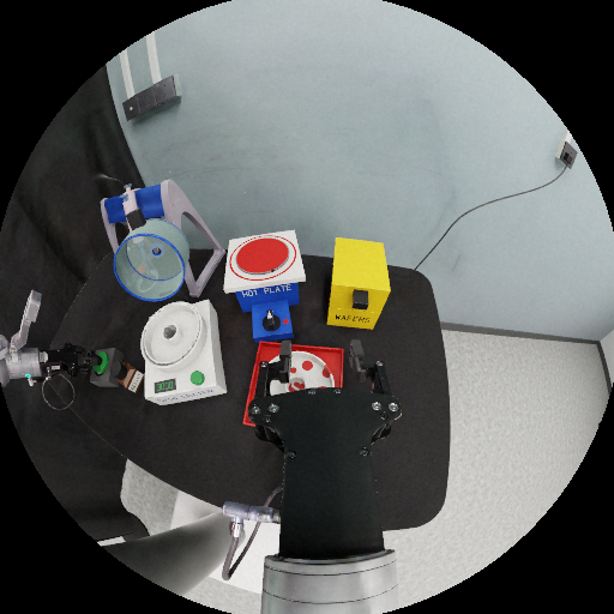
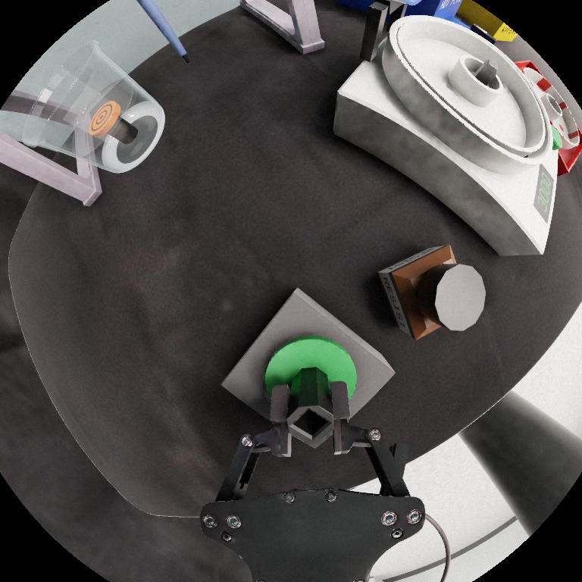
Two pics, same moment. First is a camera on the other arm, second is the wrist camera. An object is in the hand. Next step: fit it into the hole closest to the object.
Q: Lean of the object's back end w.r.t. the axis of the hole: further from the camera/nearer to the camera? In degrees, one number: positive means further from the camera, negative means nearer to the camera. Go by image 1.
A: 0

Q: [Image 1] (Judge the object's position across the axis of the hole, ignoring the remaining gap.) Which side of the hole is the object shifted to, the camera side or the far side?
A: The camera side, 7.5 mm.

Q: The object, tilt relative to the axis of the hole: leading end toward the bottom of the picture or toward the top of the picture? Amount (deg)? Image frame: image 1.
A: 1° up
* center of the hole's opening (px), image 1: (100, 365)
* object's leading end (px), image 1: (102, 363)
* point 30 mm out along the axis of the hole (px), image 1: (92, 359)
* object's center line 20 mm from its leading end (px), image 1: (96, 359)
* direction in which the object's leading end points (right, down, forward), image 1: [0.01, 0.56, 0.83]
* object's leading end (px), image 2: (310, 376)
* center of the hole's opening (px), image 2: (305, 386)
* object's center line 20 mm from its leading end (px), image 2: (310, 393)
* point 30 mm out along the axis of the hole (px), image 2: (303, 412)
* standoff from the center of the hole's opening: 4.3 mm
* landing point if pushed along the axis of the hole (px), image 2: (310, 373)
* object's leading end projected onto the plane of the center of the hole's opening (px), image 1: (103, 363)

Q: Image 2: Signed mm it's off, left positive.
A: -2.9 mm
